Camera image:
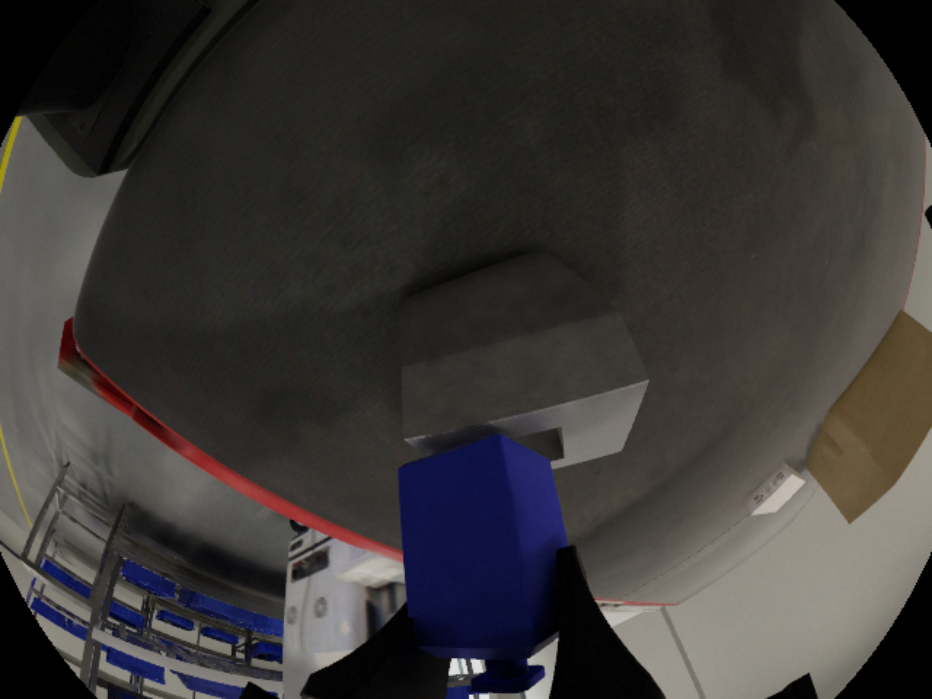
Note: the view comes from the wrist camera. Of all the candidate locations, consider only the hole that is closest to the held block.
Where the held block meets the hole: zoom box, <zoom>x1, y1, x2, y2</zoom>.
<zoom>270, 299, 670, 699</zoom>
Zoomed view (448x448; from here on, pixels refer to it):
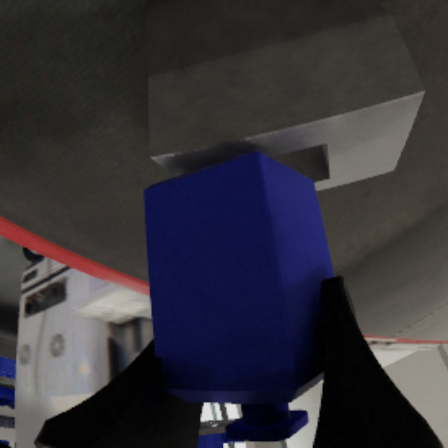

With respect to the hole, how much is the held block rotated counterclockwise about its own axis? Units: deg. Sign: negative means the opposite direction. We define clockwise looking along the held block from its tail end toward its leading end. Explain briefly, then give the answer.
Across its leading end, its midline runs from (183, 197) to (288, 163)
Matched to the hole, that would run from (174, 193) to (293, 168)
So it's rolled about 18° counterclockwise
=> 18

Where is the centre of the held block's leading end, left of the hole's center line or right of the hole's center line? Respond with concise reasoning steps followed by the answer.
Leading end at (232, 182), hole at (271, 176)
Gap along the axis ≈ 5.4 mm
Pushed straight in, it lands at (230, 168)
Its miss has a component of 39.4 px left
Scale that way ≈ 2.6 px/mm
Offset = 39.4 / 2.6 = 15.2 mm
=> left

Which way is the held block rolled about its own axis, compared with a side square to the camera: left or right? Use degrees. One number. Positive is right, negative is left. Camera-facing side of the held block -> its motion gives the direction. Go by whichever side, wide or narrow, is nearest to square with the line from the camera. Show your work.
Across its leading end, its midline runs from (183, 197) to (288, 163)
Square to the camera, that would run from (171, 190) to (293, 172)
So it's rolled about 30° left
=> -30

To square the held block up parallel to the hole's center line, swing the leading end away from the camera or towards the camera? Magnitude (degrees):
1° towards

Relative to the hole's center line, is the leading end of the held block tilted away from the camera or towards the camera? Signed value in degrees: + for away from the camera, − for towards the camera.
1

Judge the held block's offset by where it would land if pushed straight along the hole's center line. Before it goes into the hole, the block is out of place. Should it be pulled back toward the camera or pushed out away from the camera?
Pushed out

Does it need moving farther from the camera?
Yes.

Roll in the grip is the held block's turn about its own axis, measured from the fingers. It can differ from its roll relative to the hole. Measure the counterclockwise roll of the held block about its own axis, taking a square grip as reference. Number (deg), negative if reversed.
9

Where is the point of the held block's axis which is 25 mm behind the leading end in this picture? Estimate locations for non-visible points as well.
(242, 249)

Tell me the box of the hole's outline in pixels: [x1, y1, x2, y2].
[197, 143, 330, 200]

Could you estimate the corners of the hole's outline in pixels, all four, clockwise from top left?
(197, 171), (326, 143), (330, 178), (230, 200)

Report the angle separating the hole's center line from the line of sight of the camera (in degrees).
73

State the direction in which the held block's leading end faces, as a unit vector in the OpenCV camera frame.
[-0.12, -0.79, 0.60]

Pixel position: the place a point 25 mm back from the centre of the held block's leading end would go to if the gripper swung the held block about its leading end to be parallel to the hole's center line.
(241, 250)
